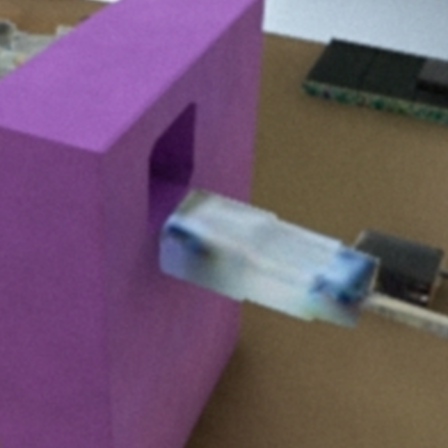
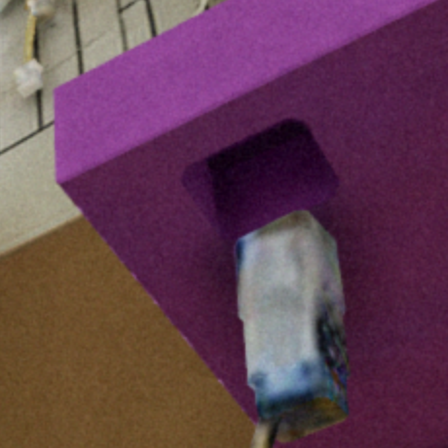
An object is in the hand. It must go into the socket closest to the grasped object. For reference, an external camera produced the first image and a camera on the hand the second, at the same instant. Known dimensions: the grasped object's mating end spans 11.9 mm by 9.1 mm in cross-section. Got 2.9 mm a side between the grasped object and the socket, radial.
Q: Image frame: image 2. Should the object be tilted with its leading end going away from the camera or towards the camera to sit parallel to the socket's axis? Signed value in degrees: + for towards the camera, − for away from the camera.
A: -3
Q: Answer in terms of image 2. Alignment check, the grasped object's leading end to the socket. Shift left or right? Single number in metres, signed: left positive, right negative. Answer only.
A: 0.001
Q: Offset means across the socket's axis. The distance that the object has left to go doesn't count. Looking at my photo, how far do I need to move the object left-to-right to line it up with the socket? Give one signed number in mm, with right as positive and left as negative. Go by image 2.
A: -1 mm
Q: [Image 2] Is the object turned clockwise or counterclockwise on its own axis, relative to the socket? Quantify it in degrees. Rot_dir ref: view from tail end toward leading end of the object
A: Counterclockwise, 8°
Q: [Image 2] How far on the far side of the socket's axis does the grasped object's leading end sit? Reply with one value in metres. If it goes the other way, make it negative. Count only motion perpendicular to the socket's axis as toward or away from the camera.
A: 0.010
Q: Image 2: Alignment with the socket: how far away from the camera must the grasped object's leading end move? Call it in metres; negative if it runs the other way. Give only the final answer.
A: -0.010
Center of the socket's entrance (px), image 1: [172, 166]
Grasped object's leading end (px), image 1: [176, 228]
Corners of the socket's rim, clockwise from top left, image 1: [197, 94], [192, 180], [147, 241], [148, 148]
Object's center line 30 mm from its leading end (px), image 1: [374, 289]
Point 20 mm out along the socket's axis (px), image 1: [308, 197]
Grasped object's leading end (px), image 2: [283, 239]
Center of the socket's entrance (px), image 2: [261, 182]
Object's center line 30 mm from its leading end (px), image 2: [309, 421]
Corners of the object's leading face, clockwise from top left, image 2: [229, 239], [302, 201], [338, 238], [266, 275]
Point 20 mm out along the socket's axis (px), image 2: [283, 290]
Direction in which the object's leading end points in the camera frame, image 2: [-0.04, -0.75, 0.66]
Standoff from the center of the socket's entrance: 0.001 m
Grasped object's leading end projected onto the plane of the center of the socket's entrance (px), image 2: [282, 232]
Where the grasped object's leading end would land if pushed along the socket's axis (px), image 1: [167, 225]
